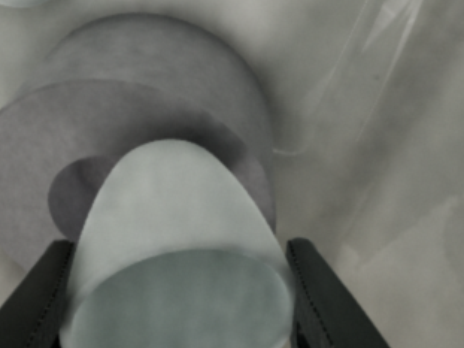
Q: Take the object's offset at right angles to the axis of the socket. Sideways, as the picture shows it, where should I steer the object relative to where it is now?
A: Further left
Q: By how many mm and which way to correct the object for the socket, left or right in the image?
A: 9.4 mm left
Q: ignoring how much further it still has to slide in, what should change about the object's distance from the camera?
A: make it farther
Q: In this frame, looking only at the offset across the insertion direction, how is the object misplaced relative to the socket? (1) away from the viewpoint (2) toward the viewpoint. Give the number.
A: 2
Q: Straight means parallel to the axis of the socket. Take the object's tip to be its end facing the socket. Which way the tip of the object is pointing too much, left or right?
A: It points too much to the left.
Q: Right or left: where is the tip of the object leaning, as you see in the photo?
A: left
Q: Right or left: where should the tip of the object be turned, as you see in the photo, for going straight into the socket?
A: right
